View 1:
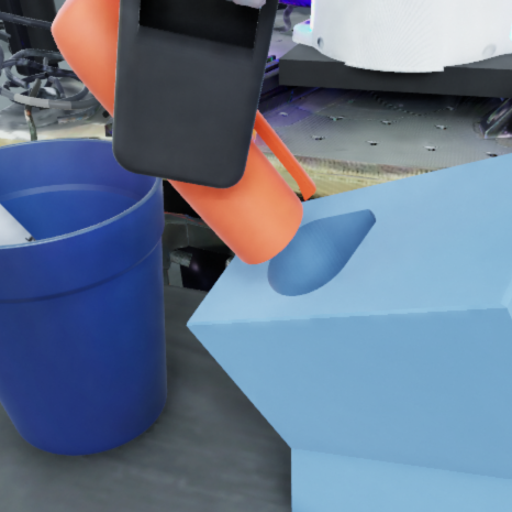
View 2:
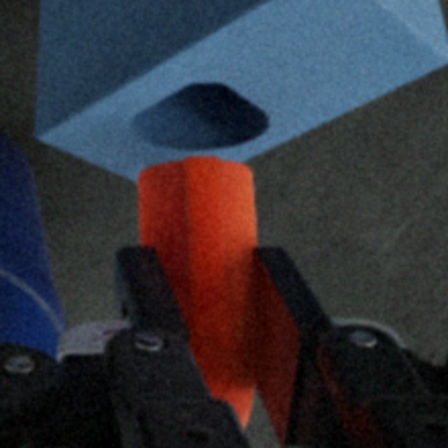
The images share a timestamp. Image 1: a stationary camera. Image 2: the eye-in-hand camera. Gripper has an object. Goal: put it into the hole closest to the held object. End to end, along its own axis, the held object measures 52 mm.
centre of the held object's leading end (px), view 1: (273, 226)
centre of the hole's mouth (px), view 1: (313, 252)
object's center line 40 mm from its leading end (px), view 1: (126, 58)
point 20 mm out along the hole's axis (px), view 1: (262, 171)
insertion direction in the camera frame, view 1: [0.54, 0.61, 0.57]
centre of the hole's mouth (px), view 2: (200, 122)
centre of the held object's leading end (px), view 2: (194, 172)
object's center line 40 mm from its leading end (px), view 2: (204, 374)
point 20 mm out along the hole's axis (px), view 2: (205, 213)
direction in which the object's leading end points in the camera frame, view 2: [-0.01, -0.93, 0.36]
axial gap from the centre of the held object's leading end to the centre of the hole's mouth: 9.0 mm
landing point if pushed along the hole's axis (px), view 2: (192, 133)
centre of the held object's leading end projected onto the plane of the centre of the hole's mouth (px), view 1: (295, 260)
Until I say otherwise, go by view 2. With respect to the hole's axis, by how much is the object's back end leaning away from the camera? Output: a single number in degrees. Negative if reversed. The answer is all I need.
7
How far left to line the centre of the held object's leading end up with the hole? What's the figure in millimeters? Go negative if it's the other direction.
-1.7
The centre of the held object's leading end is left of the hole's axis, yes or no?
yes
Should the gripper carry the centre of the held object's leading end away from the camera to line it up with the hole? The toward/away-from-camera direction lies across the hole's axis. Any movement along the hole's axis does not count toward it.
no
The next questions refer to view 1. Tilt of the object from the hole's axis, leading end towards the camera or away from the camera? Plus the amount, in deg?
0 degrees
